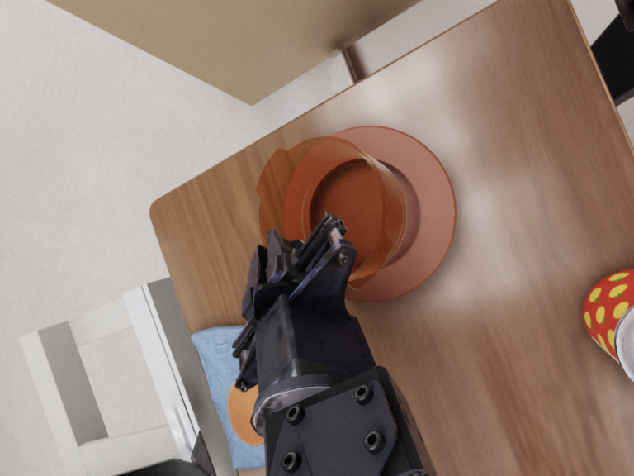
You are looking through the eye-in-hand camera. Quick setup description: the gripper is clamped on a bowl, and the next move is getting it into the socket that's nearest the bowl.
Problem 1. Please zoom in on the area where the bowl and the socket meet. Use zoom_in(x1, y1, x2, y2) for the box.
zoom_in(260, 120, 450, 310)
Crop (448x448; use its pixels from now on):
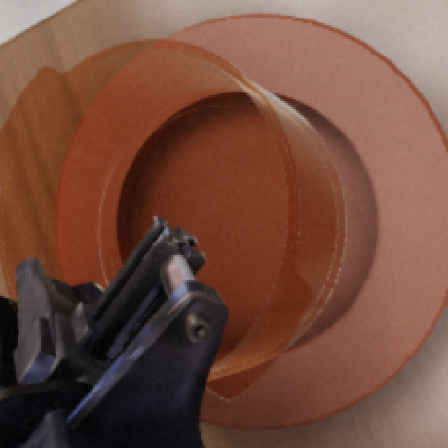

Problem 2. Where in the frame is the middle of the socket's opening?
(239, 226)

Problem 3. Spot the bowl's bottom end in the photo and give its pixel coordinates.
(209, 230)

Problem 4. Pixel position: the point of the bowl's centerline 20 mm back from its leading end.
(171, 225)

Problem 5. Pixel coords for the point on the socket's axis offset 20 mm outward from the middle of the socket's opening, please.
(222, 228)

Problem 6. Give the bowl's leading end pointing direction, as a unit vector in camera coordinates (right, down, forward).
[0.56, 0.01, 0.83]

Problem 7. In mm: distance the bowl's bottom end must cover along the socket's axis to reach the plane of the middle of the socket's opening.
Hard to tell from nearly end-on: about 22 to 48 mm. A look from the side would settle it.

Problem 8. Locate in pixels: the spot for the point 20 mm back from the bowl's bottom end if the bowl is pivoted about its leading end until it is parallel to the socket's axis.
(187, 232)

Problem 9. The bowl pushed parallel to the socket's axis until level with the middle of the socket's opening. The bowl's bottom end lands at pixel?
(237, 227)

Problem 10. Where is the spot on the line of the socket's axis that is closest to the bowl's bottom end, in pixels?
(211, 229)

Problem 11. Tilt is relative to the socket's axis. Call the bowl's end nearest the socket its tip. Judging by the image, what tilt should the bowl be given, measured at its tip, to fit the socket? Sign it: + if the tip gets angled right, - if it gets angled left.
-13°

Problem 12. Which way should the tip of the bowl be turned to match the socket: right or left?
Left

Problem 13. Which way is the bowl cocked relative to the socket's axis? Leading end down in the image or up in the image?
Down

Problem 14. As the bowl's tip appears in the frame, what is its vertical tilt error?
Tip tilted down
